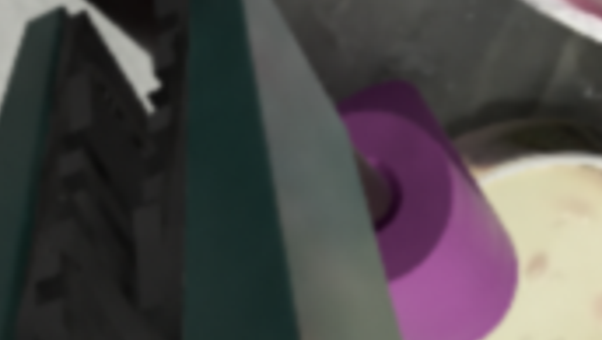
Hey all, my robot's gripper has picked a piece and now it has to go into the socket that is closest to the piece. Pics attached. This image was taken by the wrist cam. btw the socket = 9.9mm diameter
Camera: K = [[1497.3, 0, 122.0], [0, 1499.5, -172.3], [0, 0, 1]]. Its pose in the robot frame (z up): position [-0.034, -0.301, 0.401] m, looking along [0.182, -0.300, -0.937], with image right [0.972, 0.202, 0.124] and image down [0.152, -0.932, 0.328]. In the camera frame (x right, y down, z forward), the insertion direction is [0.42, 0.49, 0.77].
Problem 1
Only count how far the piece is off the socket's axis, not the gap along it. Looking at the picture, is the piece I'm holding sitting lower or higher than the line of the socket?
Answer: lower
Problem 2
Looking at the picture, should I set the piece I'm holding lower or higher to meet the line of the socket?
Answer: higher
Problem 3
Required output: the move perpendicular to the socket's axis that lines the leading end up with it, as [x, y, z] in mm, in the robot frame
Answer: [-1.0, 0.2, -1.5]
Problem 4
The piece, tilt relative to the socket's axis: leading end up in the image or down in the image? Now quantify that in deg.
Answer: Can't tell exactly from this view: probably between 18 degrees up and 15 degrees down. I'd look again from closer, or from another side.
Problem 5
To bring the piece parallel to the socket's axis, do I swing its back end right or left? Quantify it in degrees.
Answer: Can't tell exactly from this view: somewhere between 18 degrees left and 15 degrees right. A closer look or another angle would help.
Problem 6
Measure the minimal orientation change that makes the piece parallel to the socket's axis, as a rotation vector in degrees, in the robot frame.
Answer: [0, 0, -1]
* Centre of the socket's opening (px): [363, 196]
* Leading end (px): [370, 202]
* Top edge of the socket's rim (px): [360, 158]
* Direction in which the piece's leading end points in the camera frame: [0.43, 0.48, 0.77]
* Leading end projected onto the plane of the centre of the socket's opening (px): [374, 205]
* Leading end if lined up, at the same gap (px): [360, 193]
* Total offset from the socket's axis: 2 mm
